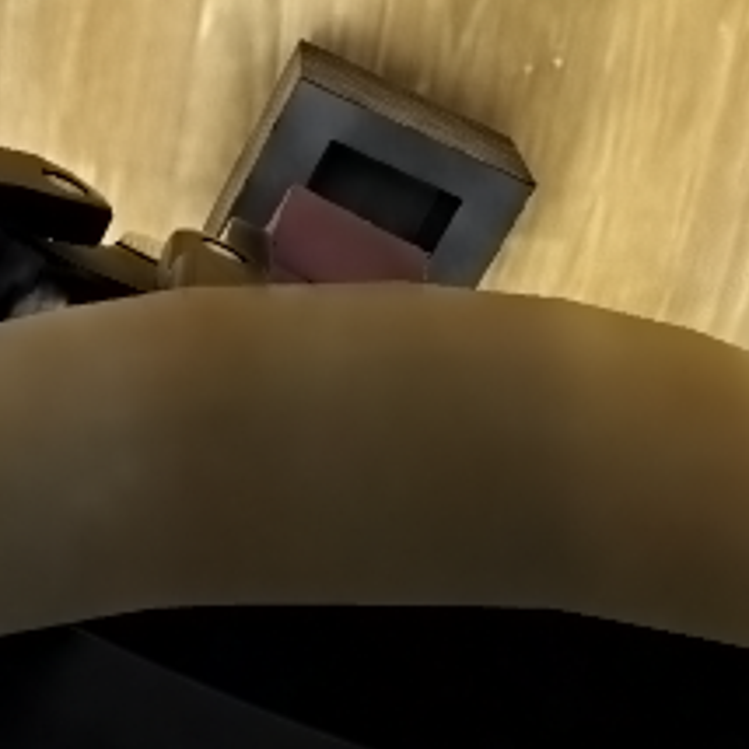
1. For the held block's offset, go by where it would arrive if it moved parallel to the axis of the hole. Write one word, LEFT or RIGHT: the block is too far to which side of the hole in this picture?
LEFT

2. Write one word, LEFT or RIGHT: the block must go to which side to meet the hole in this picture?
RIGHT

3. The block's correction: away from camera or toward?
Toward the camera.

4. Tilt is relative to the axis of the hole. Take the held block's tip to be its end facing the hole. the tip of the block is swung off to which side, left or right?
right

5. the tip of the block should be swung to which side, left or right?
left

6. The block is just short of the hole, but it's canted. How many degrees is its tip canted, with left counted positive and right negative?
-10°
